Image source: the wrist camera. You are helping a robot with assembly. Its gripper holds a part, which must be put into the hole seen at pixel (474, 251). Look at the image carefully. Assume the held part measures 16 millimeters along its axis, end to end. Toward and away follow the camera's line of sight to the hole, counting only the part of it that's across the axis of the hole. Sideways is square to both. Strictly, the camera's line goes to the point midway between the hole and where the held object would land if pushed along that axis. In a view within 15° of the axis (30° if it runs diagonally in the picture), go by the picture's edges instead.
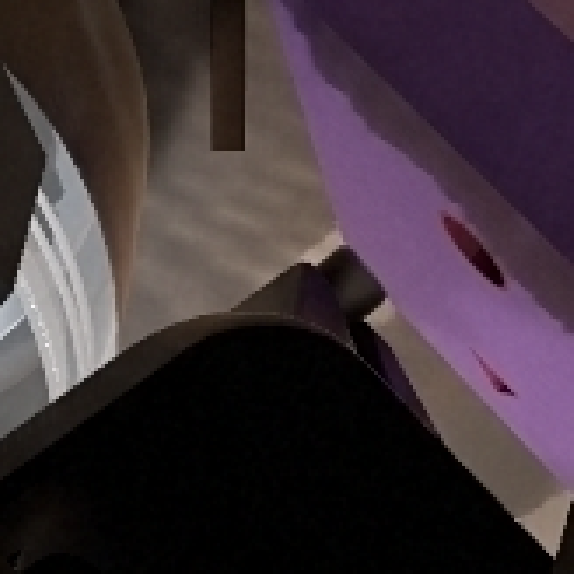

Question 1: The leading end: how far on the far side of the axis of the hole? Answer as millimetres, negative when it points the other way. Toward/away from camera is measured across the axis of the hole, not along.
-15.7
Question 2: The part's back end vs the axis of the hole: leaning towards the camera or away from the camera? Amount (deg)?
12 degrees away
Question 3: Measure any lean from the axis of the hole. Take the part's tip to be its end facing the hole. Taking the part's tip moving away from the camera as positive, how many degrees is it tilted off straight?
-12°
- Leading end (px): [368, 268]
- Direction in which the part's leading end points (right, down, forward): [0.77, -0.64, 0.07]
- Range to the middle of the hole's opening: 20.4 cm
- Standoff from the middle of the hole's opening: 12.3 mm
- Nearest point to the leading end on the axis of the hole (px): [384, 329]
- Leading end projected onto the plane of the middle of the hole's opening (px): [465, 185]
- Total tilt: 12 degrees
